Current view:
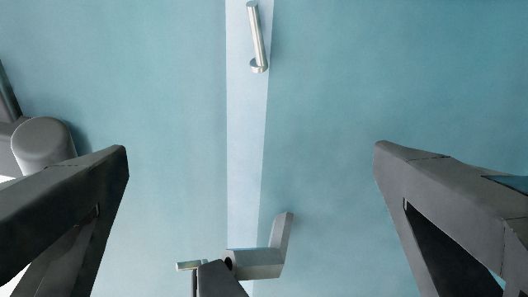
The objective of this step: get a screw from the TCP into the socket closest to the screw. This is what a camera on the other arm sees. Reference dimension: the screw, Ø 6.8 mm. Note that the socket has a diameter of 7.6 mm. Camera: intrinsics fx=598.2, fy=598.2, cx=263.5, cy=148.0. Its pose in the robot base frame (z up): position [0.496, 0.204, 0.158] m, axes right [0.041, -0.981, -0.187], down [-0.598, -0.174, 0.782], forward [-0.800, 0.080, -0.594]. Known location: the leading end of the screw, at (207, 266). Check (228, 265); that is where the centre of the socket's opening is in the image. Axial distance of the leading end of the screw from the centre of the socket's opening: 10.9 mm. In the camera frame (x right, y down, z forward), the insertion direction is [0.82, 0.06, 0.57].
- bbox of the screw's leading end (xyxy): [205, 258, 209, 273]
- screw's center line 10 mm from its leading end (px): (186, 268)
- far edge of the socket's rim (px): (223, 265)
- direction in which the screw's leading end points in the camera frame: [0.93, -0.05, 0.37]
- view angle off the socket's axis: 59°
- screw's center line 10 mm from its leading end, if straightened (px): (187, 267)
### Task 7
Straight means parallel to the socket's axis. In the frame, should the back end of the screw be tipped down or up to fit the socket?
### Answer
up
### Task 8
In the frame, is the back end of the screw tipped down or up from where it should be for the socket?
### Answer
down
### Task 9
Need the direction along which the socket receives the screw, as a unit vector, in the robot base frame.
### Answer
[-0.45, -0.77, -0.44]
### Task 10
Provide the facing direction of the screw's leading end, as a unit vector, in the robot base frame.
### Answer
[-0.22, -0.87, -0.44]
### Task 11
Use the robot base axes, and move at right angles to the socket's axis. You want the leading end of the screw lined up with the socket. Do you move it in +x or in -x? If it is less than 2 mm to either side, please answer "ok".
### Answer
ok
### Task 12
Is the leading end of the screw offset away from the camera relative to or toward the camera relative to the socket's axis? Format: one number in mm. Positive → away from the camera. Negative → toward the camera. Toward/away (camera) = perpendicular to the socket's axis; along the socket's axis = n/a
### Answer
0
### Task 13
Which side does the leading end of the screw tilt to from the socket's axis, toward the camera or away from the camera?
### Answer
toward
